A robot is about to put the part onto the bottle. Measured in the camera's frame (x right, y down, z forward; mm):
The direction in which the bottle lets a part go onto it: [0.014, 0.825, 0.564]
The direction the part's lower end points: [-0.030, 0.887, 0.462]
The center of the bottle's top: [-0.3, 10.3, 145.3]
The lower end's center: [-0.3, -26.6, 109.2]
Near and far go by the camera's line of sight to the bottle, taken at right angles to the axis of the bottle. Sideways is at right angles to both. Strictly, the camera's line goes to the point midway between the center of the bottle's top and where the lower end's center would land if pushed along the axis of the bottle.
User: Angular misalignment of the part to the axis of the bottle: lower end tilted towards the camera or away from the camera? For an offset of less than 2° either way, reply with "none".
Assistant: towards

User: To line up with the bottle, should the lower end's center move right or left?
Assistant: left

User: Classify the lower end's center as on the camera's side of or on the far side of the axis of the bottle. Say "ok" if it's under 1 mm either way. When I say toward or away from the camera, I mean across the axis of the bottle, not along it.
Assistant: camera's side

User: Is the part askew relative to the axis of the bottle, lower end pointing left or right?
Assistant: left
